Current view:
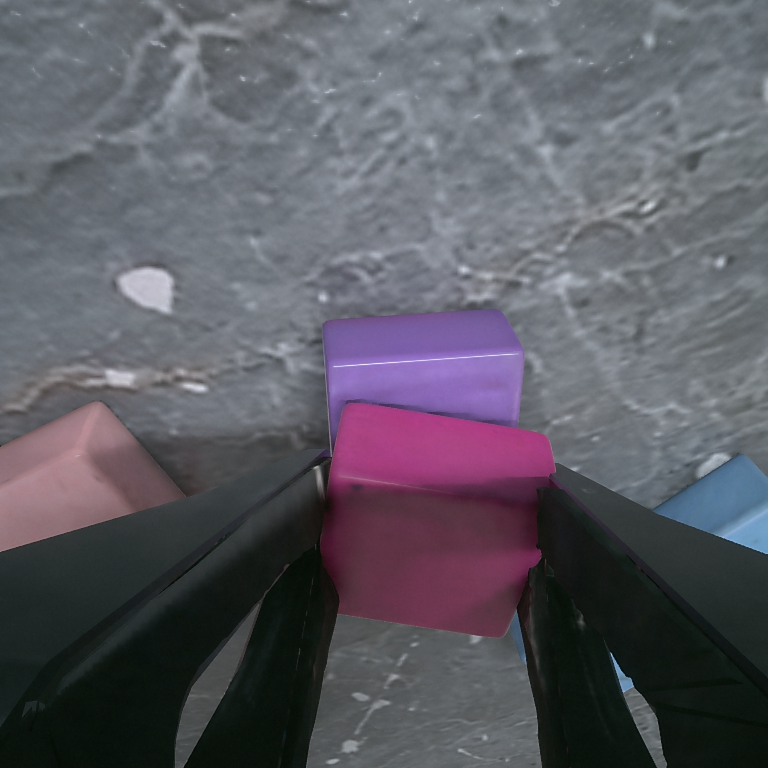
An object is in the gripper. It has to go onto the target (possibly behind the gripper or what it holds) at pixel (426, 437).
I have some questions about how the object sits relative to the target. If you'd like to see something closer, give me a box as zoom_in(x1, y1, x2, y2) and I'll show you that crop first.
zoom_in(280, 230, 670, 620)
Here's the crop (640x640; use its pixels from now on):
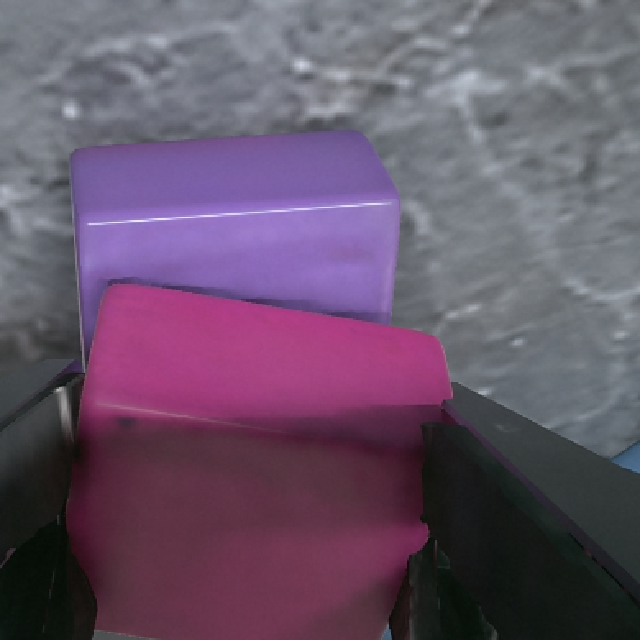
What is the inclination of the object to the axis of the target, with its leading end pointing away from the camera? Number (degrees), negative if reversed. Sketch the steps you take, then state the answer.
Leading end at (243, 422)
10 mm back along its center line: (241, 503)
If it were straight, that would be at (263, 496)
The difference has a component of 3.8 px further from the camera
At about 8.21 px/mm, that's 3.8 / 8.21 = 0.5 mm
Its rear end leans asin(0.5 / 10) = 3° that way, so its leading end points nearer to the camera
=> -3
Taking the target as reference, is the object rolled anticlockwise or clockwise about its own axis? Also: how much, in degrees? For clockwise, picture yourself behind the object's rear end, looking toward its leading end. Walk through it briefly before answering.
Across its leading end, its midline runs from (87, 397) to (398, 447)
Matched to the target, that would run from (87, 415) to (403, 429)
So it's rolled about 9° clockwise
=> 9 degrees clockwise
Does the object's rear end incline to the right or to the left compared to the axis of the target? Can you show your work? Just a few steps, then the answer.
Leading end at (243, 422)
10 mm back along its center line: (241, 503)
If it were straight, that would be at (263, 496)
The difference has a component of 23.6 px to the left
At about 11.34 px/mm, that's 23.6 / 11.34 = 2.1 mm
Its rear end leans asin(2.1 / 10) = 12° that way, so its leading end points to the right
=> left
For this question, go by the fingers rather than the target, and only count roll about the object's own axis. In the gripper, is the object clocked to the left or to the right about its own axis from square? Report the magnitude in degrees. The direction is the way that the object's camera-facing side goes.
11 degrees right
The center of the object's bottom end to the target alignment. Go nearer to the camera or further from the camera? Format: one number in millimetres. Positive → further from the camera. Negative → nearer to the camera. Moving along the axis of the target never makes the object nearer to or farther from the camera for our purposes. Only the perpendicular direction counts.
-5.9
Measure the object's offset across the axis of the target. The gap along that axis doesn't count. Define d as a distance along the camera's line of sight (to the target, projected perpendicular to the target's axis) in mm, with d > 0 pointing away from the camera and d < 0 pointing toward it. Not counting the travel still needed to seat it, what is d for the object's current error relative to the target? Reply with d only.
5.9
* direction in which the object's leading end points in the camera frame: [0.08, -0.60, 0.80]
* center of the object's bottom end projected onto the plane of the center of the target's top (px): (235, 391)
